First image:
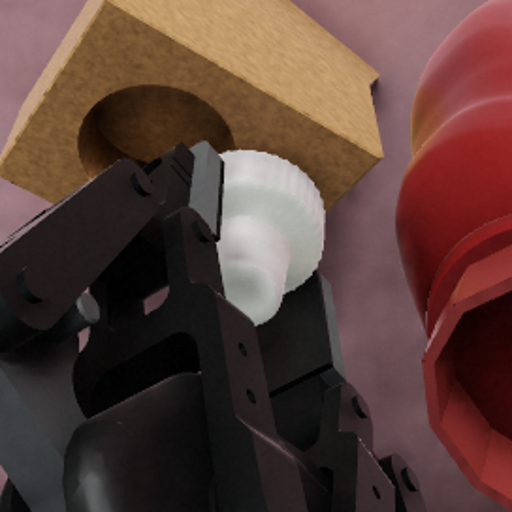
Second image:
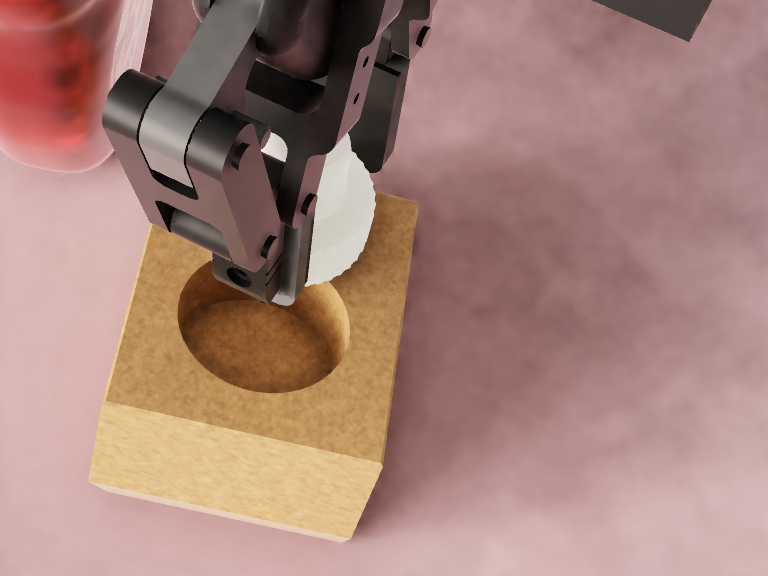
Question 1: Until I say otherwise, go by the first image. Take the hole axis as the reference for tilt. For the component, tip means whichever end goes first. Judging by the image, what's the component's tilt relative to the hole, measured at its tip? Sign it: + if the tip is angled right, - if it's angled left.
3°

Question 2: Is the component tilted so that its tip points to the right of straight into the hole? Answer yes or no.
yes

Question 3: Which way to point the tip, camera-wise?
Toward the camera.

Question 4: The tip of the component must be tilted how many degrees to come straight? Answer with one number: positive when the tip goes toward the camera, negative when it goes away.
+3°

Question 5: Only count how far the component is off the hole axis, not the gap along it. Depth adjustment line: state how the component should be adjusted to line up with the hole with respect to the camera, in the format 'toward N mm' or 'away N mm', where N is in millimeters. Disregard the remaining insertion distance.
toward 14.9 mm

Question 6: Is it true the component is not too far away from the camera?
No

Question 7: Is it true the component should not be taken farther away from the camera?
Yes

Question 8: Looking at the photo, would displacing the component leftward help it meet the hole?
Yes

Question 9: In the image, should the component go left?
Yes
